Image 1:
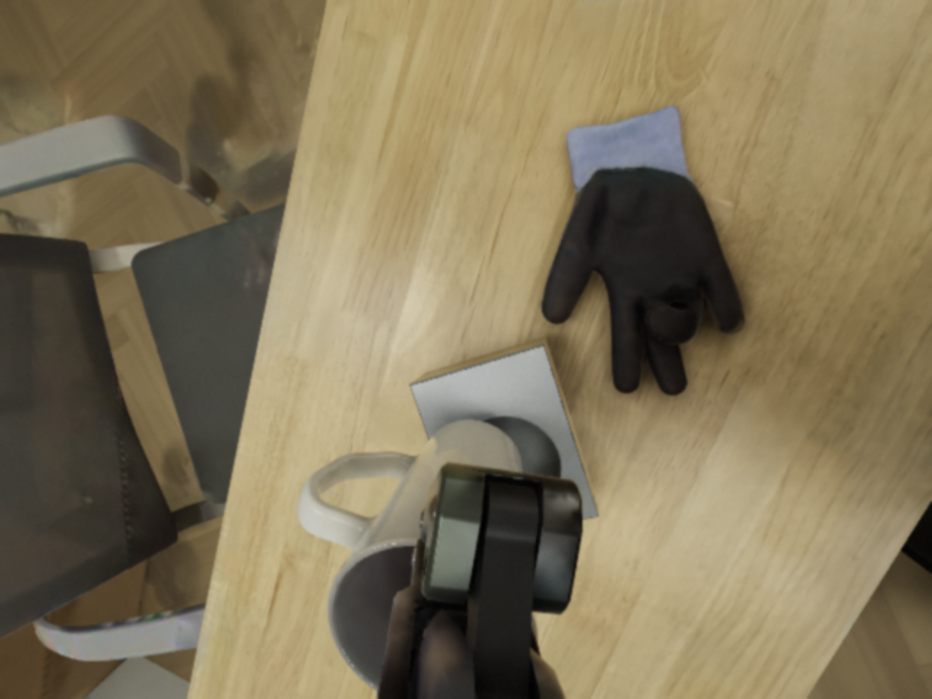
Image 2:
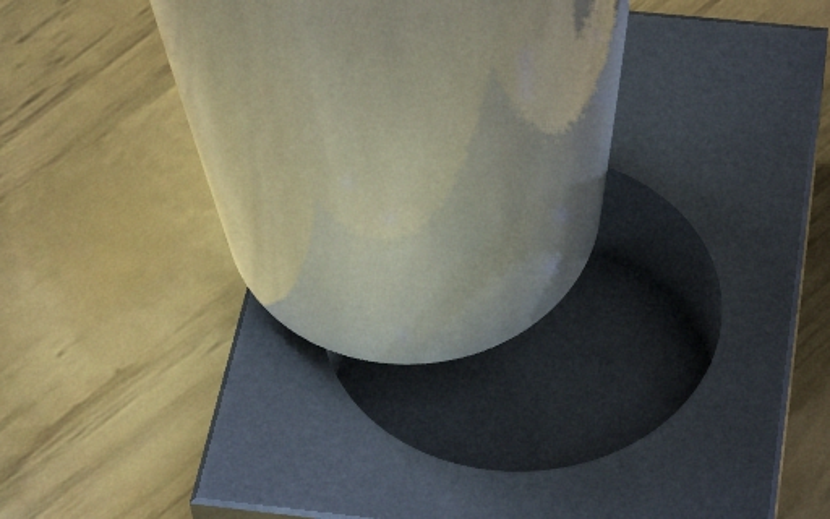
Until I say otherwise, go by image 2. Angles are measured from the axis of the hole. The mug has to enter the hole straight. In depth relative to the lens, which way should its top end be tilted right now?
Away from the lens

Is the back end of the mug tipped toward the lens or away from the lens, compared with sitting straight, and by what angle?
Toward the lens, 6°

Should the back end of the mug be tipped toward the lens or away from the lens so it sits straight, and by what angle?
Away from the lens, 6°

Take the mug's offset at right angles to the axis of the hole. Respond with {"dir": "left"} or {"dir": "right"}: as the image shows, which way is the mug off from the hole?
{"dir": "left"}

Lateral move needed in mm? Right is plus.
18.5 mm

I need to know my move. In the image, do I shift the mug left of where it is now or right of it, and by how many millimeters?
Right of it, 18.5 mm

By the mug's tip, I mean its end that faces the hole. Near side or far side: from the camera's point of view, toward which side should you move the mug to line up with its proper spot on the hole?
Near side
